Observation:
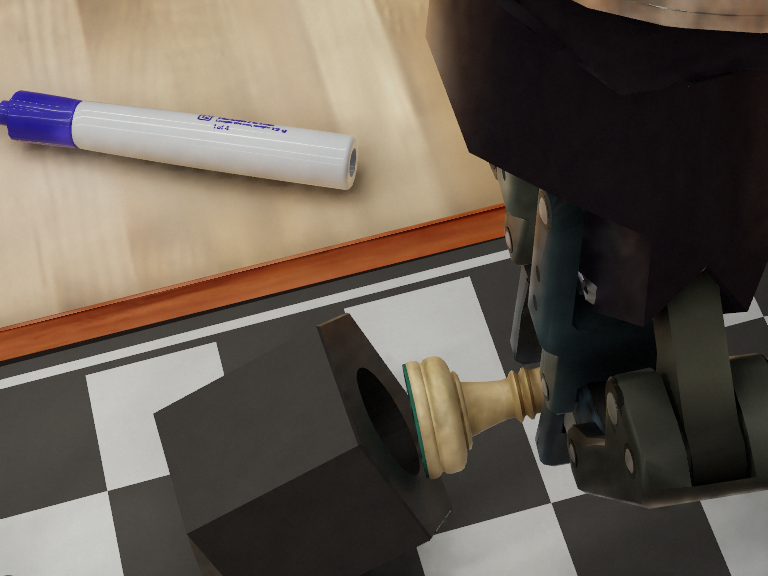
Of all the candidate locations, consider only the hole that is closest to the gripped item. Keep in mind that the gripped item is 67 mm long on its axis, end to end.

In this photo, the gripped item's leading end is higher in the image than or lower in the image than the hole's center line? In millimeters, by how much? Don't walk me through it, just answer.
3.0 mm lower
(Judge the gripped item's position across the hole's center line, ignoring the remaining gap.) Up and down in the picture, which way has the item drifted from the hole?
Down
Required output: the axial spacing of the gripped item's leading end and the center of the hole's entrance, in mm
5.7
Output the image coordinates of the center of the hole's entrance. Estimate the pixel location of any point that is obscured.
[388, 420]
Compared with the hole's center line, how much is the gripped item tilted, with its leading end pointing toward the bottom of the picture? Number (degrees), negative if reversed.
-14
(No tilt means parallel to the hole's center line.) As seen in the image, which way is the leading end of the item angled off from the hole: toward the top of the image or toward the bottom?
top
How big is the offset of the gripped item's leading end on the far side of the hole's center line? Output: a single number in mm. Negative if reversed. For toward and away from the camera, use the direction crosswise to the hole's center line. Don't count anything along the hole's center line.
-2.8
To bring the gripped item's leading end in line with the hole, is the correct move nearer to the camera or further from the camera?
further
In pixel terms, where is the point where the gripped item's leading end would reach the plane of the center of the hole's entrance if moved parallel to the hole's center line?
[391, 433]
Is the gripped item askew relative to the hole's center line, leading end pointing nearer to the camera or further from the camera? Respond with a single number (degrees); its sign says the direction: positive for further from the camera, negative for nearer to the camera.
-13
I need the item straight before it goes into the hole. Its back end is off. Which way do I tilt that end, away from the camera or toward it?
Toward the camera.
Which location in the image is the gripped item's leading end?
[413, 422]
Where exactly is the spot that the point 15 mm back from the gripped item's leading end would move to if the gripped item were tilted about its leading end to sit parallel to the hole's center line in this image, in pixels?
[469, 393]
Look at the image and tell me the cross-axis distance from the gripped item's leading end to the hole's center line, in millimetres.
4.1
